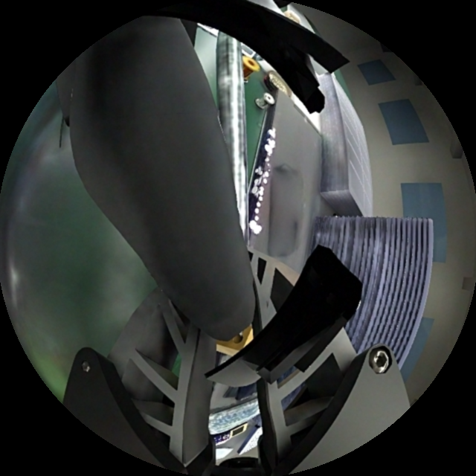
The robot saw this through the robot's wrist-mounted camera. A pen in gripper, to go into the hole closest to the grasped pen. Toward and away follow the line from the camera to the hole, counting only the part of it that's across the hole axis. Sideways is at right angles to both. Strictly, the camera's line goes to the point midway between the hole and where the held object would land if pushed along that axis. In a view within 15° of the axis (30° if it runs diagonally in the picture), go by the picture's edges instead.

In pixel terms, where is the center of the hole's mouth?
[237, 338]

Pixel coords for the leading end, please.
[240, 335]

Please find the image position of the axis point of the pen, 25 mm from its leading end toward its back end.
[240, 315]

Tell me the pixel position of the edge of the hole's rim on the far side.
[234, 335]

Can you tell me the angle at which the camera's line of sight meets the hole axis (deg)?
39

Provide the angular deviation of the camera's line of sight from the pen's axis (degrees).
31

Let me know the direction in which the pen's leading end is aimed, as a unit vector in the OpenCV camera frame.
[0.04, 0.90, 0.43]

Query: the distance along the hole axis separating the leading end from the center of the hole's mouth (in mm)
3

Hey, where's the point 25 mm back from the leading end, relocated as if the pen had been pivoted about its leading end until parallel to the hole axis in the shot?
[222, 319]

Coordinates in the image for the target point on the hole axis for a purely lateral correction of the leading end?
[235, 336]

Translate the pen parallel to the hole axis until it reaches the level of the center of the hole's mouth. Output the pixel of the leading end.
[242, 337]

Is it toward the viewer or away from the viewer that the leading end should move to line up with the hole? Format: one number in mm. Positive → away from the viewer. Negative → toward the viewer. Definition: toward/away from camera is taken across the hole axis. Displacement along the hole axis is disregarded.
+3

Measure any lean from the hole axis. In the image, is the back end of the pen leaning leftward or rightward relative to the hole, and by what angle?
Rightward, 21°

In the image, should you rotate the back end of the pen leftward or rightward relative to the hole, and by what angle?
Leftward, 21°
